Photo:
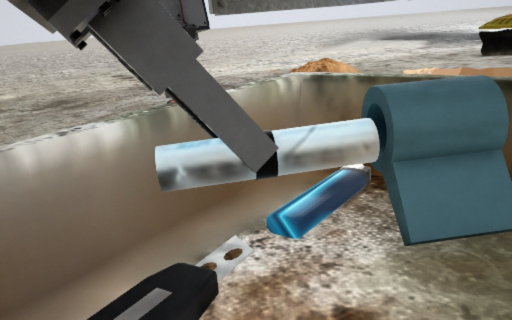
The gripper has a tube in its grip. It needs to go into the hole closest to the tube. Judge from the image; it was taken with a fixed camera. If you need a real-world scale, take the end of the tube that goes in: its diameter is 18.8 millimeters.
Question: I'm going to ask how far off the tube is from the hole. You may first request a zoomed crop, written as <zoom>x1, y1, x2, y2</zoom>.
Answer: <zoom>260, 60, 450, 250</zoom>
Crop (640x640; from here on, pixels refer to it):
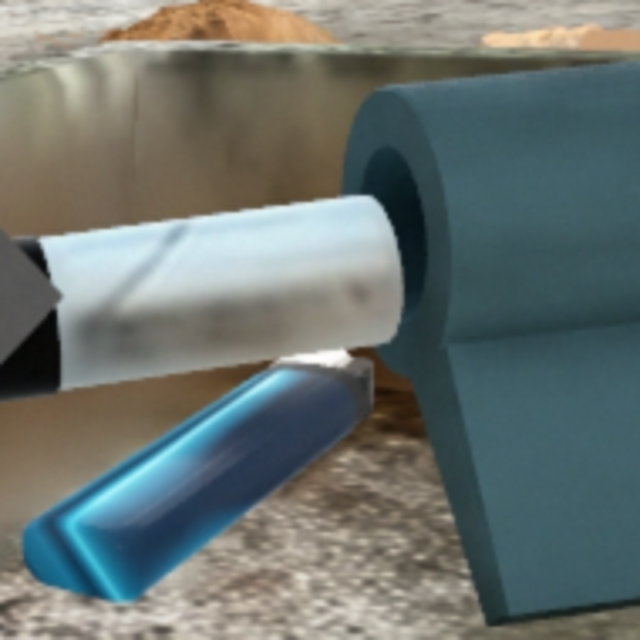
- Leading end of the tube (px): (375, 269)
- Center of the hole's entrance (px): (391, 234)
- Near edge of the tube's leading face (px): (402, 266)
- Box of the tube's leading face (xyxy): [349, 194, 404, 343]
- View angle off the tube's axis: 71°
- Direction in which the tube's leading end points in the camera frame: [0.99, -0.14, 0.09]
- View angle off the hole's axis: 69°
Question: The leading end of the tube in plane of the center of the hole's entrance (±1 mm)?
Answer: Yes
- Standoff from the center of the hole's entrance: 0.9 mm
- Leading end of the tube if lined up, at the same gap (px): (384, 235)
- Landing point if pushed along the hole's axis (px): (382, 268)
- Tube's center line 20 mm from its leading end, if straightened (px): (221, 286)
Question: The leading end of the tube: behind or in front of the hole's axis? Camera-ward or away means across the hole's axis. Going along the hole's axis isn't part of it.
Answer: Behind
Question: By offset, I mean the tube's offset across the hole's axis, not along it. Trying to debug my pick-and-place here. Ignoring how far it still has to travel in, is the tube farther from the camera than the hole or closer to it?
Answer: Farther
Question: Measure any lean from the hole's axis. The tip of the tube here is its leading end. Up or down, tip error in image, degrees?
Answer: Up 2°
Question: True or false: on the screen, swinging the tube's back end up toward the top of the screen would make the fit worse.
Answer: False
